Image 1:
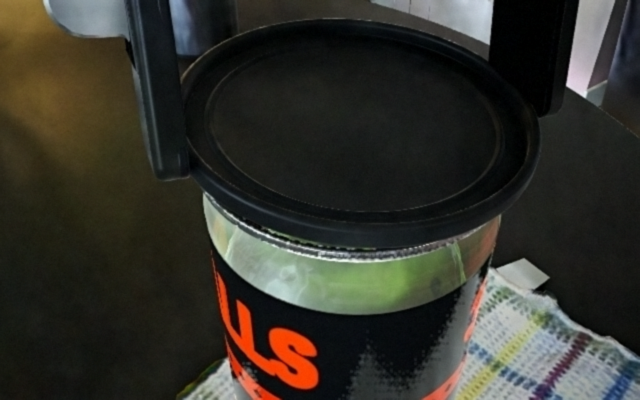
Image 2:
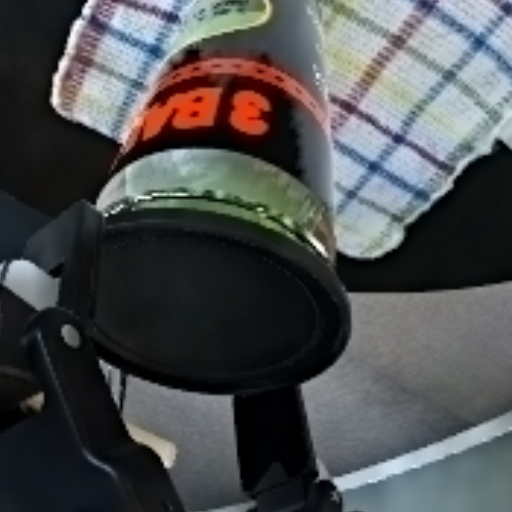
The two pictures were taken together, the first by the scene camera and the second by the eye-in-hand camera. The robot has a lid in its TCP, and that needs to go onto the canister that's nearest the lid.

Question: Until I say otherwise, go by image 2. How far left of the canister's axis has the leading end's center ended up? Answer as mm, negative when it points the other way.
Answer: 0.2
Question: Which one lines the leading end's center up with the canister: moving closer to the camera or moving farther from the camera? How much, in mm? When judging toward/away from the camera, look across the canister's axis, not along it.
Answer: 0.1 mm farther
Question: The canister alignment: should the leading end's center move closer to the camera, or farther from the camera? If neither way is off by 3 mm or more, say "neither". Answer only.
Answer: neither
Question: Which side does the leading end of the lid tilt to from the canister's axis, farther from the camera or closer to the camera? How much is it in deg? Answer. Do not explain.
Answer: 3° closer
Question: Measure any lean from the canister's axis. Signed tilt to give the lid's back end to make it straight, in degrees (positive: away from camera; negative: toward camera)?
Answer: -3°
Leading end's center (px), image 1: [354, 121]
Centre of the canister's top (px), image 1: [354, 137]
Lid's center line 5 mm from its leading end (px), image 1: [356, 102]
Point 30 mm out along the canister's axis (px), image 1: [359, 16]
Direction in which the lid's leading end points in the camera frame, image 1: [-0.06, 0.74, 0.67]
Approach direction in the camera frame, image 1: [0.00, 0.75, 0.66]
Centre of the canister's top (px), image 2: [200, 298]
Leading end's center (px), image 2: [197, 312]
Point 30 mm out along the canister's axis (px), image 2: [180, 393]
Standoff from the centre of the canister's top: 4.8 mm
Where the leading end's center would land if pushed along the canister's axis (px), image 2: [200, 298]
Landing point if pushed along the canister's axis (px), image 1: [353, 138]
